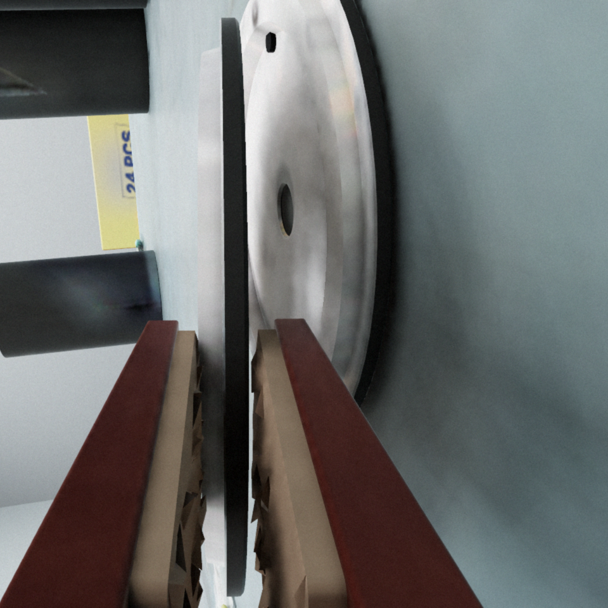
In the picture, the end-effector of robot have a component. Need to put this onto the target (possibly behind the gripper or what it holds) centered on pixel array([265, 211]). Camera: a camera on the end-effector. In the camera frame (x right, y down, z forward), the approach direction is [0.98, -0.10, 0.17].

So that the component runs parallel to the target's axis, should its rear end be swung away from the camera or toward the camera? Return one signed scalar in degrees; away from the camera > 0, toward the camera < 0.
-10

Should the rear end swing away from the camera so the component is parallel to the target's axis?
No

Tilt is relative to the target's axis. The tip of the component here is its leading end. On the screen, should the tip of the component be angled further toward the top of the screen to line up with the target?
Yes

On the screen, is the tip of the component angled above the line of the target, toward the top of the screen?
No

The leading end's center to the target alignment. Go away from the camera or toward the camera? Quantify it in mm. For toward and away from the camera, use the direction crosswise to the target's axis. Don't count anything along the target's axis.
Away, 16.0 mm

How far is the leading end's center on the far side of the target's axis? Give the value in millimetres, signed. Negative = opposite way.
-16.0

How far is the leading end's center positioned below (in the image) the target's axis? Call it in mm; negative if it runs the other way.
17.8

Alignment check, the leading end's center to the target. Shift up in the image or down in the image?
Up

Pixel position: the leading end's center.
(237, 306)

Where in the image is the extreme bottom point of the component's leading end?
(238, 555)

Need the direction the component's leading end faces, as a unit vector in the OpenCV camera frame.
[1.00, -0.01, 0.00]

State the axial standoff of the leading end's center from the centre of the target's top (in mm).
10.9 mm

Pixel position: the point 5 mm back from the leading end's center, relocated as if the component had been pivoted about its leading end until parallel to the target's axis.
(210, 309)

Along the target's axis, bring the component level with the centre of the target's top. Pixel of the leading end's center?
(294, 300)
